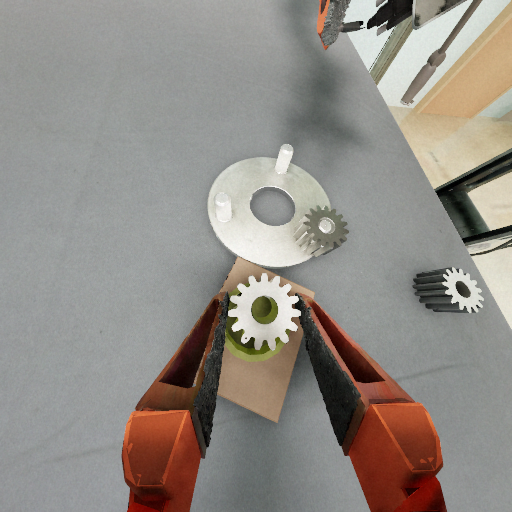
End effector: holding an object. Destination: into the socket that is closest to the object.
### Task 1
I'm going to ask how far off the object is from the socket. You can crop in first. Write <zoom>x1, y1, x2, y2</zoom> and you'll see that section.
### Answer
<zoom>190, 240, 340, 390</zoom>
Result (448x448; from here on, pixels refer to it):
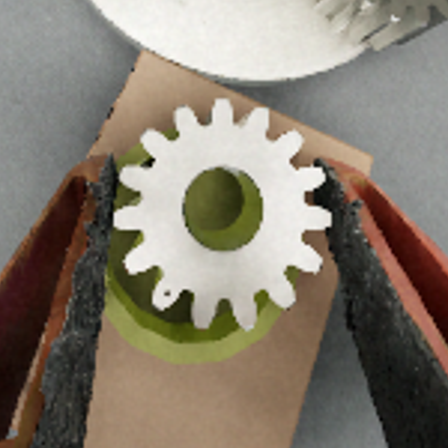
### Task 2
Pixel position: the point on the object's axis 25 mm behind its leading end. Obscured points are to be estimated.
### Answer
(223, 207)
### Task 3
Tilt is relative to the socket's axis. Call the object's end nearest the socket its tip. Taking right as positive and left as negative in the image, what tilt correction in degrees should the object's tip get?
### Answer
-5°
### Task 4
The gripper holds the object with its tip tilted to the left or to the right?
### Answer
The tip is tilted to the right.
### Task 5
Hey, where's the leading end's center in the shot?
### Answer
(213, 198)
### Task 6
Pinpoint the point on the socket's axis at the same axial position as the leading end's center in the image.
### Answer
(198, 236)
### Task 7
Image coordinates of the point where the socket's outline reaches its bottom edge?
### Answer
(197, 344)
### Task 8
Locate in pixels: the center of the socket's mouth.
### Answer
(197, 235)
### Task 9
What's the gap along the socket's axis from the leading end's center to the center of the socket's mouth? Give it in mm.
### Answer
Unclear from nearly end-on: probably 0 to 13 mm. A side view would settle it.
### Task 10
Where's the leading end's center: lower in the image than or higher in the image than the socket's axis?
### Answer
higher
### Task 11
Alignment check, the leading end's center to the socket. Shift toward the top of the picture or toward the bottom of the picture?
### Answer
down
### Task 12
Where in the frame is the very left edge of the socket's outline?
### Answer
(101, 237)
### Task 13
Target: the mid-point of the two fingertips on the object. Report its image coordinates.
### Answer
(216, 180)
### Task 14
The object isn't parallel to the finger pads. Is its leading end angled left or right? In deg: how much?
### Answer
left, 1°
